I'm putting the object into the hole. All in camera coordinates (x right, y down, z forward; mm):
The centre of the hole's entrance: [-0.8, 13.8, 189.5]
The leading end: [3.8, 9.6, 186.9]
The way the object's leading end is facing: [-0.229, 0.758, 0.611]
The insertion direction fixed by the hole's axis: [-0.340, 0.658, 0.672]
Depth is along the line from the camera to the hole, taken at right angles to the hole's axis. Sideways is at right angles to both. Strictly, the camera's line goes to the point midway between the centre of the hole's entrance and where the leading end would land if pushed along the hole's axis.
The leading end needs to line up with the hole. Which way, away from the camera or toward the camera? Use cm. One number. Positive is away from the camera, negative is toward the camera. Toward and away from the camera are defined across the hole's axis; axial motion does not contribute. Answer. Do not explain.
-0.2

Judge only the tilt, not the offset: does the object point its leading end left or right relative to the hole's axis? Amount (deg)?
Right, 8.5 deg

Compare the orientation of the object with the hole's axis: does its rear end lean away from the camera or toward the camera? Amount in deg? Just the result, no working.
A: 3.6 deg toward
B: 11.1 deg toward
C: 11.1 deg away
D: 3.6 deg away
D

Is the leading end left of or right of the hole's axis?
Right
